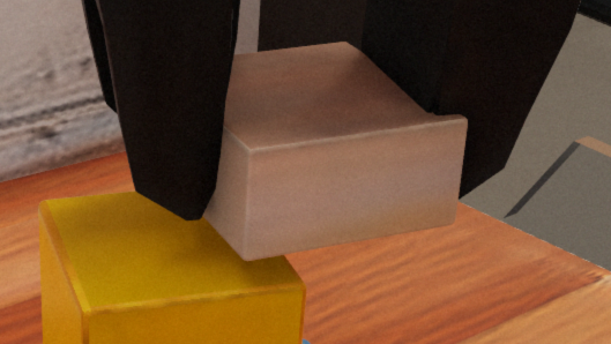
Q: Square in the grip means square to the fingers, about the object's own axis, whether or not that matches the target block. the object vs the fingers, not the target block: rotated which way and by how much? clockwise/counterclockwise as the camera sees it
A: counterclockwise, 9°
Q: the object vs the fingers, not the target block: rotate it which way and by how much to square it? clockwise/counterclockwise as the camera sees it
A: clockwise, 9°
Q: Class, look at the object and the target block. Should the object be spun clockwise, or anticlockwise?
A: clockwise
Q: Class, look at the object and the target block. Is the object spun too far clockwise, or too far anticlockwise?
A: anticlockwise
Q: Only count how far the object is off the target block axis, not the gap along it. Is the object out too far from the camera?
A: Yes
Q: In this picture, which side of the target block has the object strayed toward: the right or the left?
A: It has strayed toward the right.
